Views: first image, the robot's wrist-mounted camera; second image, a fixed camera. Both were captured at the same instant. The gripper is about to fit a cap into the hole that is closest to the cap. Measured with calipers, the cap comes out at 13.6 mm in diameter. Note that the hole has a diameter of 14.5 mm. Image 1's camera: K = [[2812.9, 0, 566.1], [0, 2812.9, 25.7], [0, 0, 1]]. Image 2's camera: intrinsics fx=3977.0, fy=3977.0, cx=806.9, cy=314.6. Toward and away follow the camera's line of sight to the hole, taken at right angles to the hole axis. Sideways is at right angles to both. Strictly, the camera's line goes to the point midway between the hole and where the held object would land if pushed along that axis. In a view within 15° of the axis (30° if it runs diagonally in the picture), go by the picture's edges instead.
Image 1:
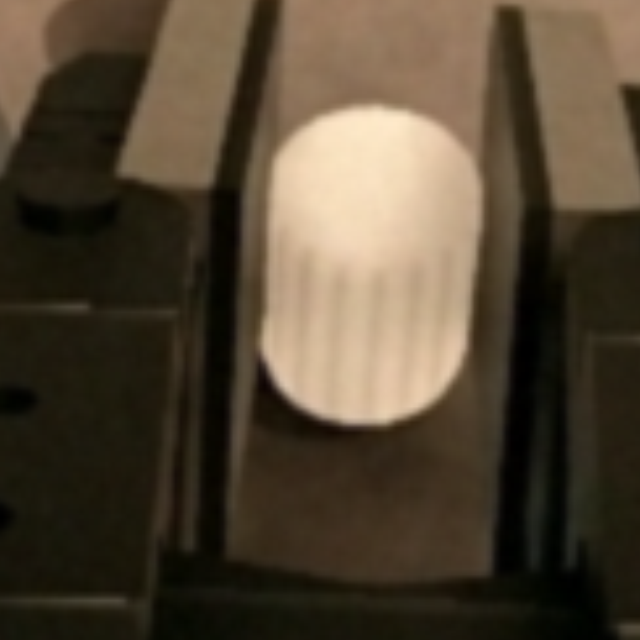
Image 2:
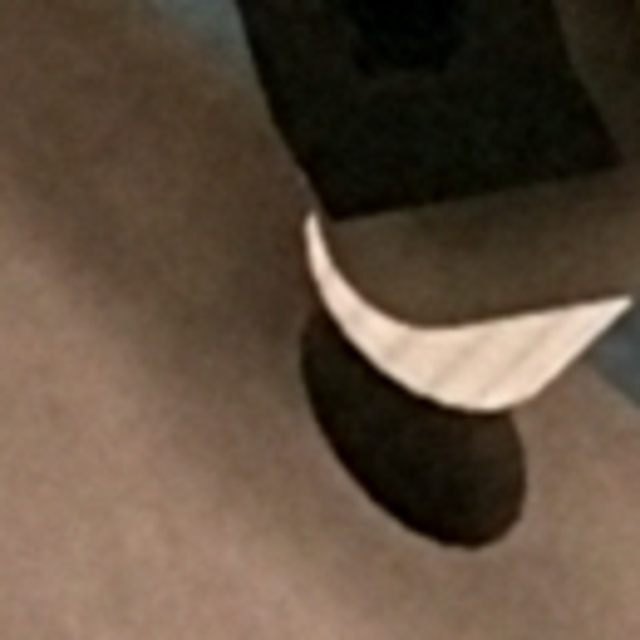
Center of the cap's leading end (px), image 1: (361, 350)
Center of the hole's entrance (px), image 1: (313, 358)
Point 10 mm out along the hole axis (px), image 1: (320, 257)
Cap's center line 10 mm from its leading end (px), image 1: (369, 259)
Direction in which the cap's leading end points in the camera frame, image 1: [-0.10, 0.67, 0.73]
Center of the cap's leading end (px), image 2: (413, 304)
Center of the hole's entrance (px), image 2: (416, 415)
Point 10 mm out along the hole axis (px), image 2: (558, 312)
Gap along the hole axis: 6 mm
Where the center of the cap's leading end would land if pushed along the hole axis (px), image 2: (332, 364)
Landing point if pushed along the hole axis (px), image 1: (356, 407)
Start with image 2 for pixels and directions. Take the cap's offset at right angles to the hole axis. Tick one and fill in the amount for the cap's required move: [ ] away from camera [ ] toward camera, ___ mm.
Away from camera, 3 mm
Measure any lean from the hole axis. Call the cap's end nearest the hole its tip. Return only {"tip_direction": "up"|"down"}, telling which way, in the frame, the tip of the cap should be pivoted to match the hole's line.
{"tip_direction": "up"}
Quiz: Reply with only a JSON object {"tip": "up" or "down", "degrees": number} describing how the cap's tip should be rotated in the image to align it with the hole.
{"tip": "up", "degrees": 7}
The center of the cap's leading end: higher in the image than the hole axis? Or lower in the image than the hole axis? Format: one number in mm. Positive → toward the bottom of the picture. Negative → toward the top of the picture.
-4
